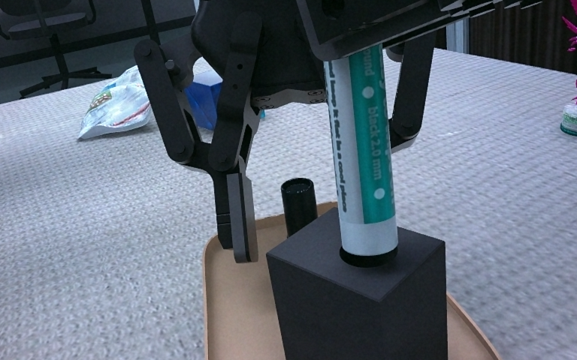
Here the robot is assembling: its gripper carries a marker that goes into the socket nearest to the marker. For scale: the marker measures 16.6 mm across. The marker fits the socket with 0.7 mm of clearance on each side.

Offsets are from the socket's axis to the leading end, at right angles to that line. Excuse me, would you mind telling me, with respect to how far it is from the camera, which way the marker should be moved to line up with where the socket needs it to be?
Farther from the camera
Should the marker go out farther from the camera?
Yes
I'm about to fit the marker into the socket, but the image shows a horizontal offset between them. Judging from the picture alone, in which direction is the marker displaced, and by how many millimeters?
Right, 0.7 mm.
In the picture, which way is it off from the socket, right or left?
right
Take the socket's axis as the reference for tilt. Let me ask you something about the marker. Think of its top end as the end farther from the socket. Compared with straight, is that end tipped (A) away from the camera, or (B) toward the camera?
A
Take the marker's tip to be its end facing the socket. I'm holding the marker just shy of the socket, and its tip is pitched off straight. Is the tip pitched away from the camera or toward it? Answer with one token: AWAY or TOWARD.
TOWARD
